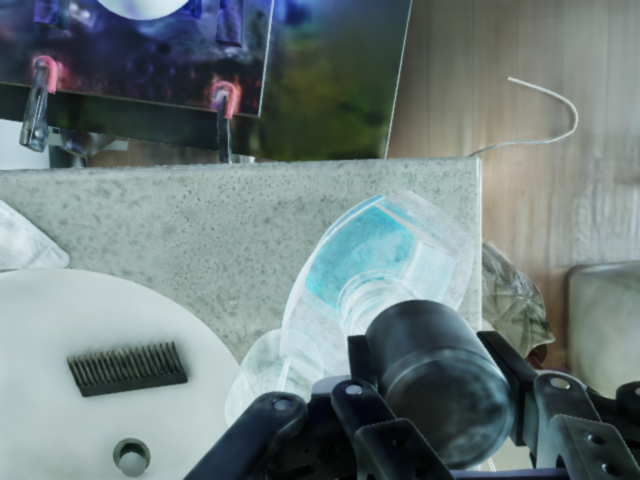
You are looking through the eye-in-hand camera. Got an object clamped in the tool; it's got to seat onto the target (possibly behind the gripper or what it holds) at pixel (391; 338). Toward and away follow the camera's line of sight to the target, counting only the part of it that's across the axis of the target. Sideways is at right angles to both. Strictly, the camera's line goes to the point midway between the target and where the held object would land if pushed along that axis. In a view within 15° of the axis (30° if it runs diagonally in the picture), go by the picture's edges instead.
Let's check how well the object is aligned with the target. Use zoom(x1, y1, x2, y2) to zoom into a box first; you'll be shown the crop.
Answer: zoom(260, 180, 530, 450)
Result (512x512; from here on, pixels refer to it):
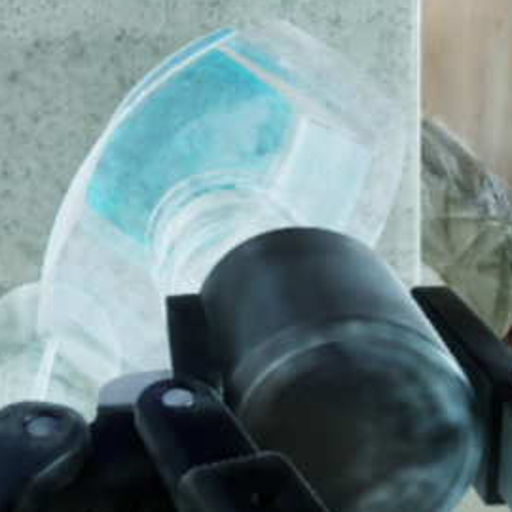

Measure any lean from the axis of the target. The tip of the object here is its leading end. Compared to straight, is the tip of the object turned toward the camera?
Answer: Yes

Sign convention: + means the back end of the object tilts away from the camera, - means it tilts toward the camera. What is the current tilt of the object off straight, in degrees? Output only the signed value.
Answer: +5

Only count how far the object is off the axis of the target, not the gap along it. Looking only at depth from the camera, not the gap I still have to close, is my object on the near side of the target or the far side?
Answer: It's on the far side.

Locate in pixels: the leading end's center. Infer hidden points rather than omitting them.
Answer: [299, 324]

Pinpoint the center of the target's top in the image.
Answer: [250, 301]

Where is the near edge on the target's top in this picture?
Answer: [214, 226]

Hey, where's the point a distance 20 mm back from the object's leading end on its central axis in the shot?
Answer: [320, 373]

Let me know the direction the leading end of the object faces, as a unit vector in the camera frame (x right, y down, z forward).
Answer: [0.03, -0.19, 0.98]

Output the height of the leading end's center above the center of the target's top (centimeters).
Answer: 0.6

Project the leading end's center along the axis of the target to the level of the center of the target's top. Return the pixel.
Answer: [293, 314]

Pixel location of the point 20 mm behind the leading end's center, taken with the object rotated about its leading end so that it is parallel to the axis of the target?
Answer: [320, 363]
